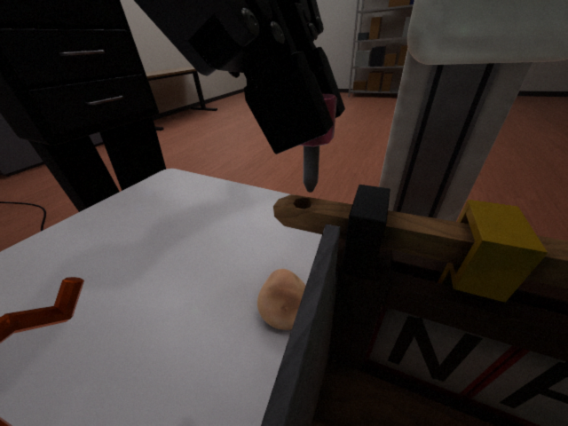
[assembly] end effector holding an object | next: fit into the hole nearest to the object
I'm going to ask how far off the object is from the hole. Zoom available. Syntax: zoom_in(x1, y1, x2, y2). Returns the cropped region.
zoom_in(260, 130, 370, 240)
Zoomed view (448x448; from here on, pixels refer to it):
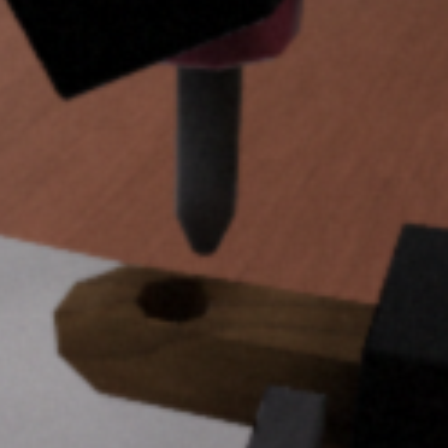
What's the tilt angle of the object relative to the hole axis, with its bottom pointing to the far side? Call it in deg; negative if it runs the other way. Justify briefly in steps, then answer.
If it were straight, the object would be seen about 59° from end-on
It's seen about 60° from end-on
Its back end leans 60 - 59 = 1° to the far side, so its bottom points to the near side
Final answer: -1
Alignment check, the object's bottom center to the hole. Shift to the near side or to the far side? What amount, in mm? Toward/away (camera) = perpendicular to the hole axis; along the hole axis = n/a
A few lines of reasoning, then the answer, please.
Bottom at (204, 252), hole at (175, 299)
Gap along the axis ≈ 1.2 mm
Pushed straight in, it lands at (204, 263)
Its miss has a component of 35.8 px to the far side
Scale that way ≈ 6.06 px/mm
Offset = 35.8 / 6.06 = 5.9 mm
Final answer: Near side, 5.9 mm
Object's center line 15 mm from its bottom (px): (209, 92)
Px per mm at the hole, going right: 11.5
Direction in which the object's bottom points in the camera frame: [0.04, 0.82, 0.57]
